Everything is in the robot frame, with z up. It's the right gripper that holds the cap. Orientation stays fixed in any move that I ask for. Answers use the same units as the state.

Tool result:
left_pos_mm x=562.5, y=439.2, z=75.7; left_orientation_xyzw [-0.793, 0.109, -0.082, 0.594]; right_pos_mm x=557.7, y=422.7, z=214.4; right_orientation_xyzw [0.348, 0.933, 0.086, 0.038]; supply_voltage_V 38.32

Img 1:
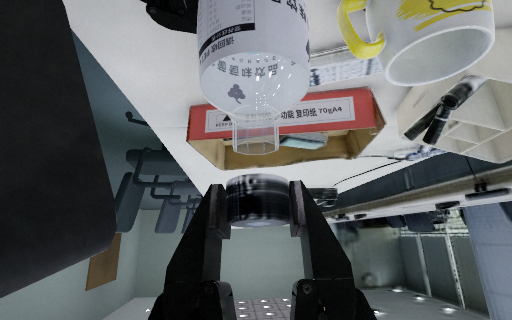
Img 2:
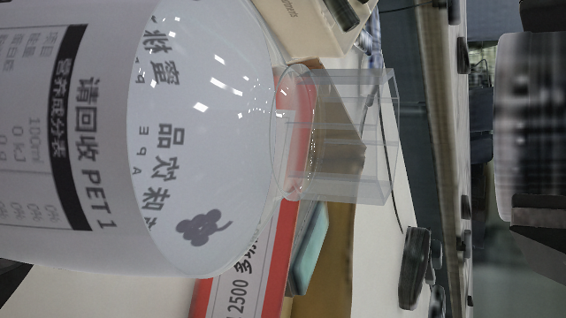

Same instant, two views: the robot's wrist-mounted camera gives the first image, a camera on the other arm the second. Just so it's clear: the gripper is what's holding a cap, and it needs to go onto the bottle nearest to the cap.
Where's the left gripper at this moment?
x=562.5, y=439.2, z=75.7
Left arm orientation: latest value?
[-0.793, 0.109, -0.082, 0.594]
